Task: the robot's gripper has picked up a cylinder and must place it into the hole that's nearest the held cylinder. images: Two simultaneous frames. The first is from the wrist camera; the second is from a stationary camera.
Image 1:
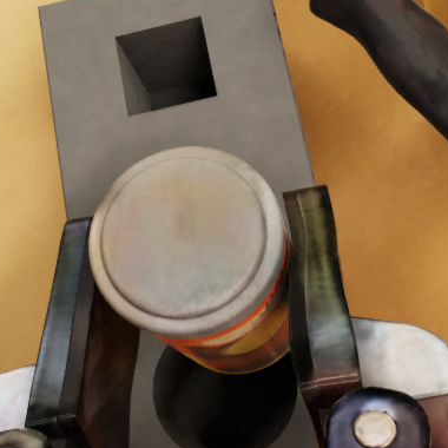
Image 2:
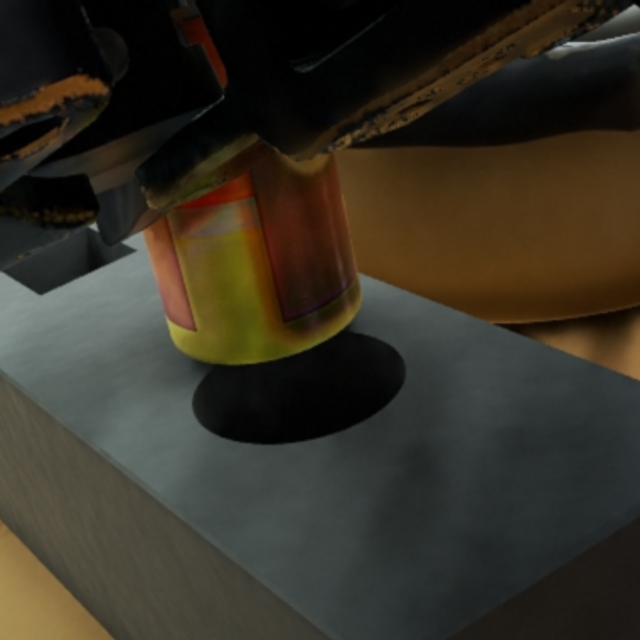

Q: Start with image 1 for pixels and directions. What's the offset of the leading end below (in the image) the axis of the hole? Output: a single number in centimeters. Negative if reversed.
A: -1.5
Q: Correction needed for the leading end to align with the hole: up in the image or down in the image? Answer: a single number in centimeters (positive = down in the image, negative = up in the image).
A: 1.5
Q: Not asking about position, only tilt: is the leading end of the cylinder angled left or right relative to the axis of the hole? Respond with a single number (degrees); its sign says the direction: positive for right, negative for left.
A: 1
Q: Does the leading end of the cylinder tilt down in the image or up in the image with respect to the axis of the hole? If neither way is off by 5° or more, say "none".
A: none
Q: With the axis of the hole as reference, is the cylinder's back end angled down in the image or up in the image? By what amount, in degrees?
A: 1° up
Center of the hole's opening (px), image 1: (224, 386)
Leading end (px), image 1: (238, 304)
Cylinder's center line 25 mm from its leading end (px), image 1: (215, 275)
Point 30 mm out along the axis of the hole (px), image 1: (194, 370)
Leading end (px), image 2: (266, 318)
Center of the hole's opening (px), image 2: (296, 384)
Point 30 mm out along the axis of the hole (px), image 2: (251, 168)
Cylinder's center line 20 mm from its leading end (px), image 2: (235, 186)
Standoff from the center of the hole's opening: 0.3 cm
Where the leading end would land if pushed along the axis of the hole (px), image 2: (269, 334)
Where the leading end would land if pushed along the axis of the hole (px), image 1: (240, 306)
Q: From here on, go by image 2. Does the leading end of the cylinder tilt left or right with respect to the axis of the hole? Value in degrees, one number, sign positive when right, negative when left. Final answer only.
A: 1
